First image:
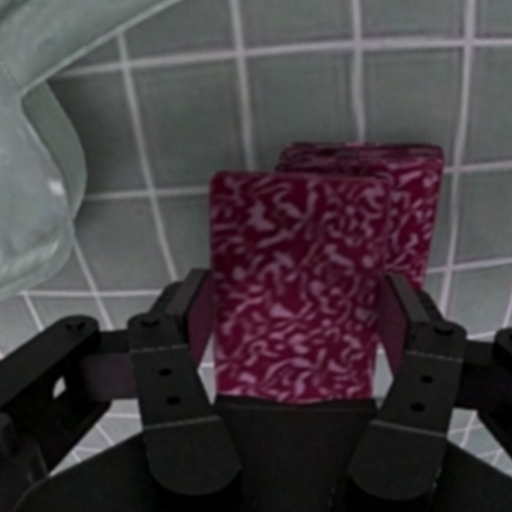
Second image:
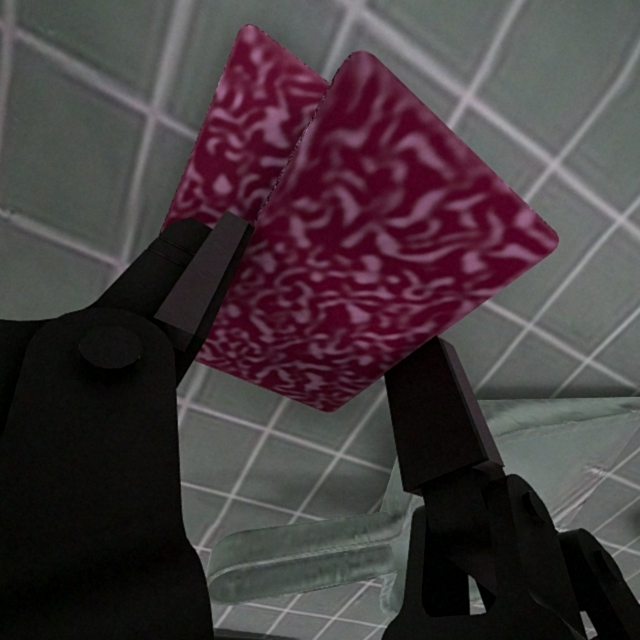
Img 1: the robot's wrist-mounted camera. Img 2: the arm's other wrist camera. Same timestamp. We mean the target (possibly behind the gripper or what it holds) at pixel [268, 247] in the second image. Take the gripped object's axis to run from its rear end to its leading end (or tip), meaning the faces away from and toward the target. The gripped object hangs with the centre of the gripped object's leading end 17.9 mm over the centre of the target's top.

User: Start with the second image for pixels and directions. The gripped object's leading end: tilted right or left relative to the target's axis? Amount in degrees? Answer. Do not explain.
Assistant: Right, 6.3°
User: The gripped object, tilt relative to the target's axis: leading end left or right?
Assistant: Right
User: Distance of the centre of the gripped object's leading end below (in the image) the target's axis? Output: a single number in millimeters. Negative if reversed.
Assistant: 12
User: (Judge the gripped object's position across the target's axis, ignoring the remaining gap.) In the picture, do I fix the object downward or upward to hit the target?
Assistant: Fix it upward in the picture.
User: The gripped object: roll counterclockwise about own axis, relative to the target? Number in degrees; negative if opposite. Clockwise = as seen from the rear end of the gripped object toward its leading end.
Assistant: -1.4
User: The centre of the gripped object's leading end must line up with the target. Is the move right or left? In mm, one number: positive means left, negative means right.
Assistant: 19
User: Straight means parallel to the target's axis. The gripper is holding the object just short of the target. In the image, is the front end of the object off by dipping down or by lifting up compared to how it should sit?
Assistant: up
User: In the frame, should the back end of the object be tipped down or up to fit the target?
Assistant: up
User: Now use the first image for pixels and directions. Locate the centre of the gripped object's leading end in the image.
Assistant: [297, 303]
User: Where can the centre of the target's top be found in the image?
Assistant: [354, 269]
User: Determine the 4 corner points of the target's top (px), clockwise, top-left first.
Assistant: [276, 161], [447, 159], [409, 343], [278, 351]
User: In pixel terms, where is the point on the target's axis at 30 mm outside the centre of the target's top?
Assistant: [369, 326]
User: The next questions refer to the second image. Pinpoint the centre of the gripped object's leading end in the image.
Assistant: [335, 305]
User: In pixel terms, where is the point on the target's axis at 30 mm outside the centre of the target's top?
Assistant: [256, 274]
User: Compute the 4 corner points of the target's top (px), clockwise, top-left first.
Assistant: [249, 15], [433, 165], [279, 389], [123, 319]
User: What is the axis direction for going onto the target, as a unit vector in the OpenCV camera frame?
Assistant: [-0.08, -0.41, 0.91]
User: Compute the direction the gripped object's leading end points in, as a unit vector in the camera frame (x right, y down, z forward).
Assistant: [0.04, -0.67, 0.74]
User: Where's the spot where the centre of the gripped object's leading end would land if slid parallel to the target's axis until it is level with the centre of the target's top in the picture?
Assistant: [328, 284]
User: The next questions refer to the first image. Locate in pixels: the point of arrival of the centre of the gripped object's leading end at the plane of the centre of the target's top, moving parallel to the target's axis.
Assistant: [294, 270]
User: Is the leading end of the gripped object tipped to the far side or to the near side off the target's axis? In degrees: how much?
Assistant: Far side, 18.9°
